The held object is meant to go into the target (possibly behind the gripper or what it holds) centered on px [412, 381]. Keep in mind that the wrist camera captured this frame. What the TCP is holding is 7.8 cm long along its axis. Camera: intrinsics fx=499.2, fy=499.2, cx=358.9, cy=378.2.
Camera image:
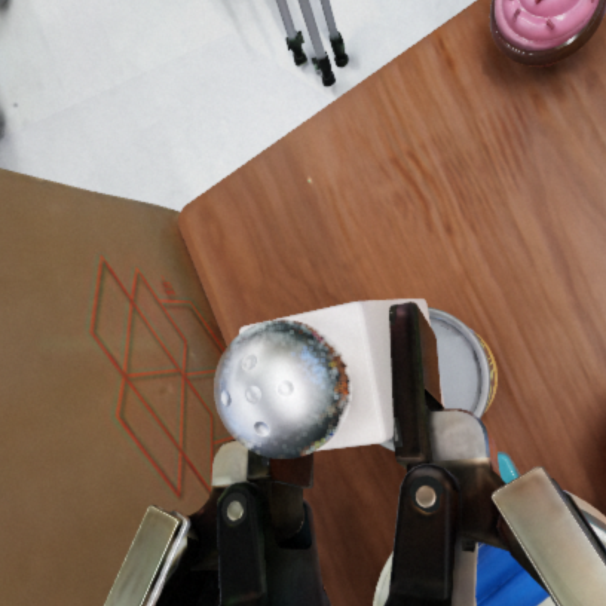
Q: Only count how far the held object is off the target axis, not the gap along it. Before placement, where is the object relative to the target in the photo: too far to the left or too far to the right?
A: It's too far to the right.

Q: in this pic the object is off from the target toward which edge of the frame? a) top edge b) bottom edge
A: a

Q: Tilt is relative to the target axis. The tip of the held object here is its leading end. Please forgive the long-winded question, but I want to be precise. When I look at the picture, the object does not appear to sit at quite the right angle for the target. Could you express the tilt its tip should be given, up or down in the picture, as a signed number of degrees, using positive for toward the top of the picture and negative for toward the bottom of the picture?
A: -3.5°

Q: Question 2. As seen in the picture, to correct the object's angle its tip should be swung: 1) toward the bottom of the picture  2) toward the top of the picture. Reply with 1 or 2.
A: 1
